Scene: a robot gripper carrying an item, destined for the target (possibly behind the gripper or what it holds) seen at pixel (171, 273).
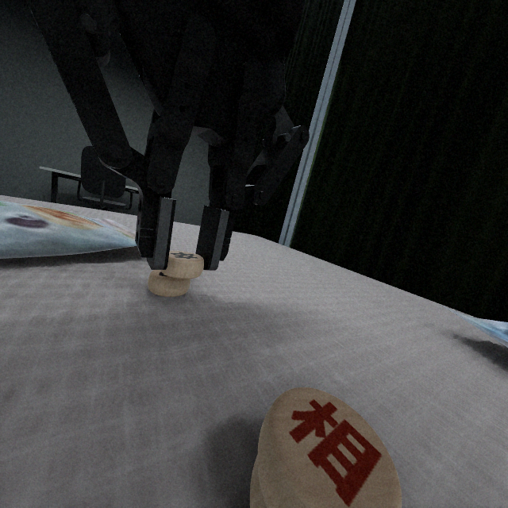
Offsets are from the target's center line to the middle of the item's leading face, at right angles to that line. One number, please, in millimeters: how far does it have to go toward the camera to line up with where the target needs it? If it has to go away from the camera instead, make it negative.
-7.2 mm
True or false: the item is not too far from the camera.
True
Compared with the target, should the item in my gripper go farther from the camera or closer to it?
It should go farther from the camera.
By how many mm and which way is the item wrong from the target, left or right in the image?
5.7 mm right
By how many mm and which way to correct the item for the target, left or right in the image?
5.7 mm left
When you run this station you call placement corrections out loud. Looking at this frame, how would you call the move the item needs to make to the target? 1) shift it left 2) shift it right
1
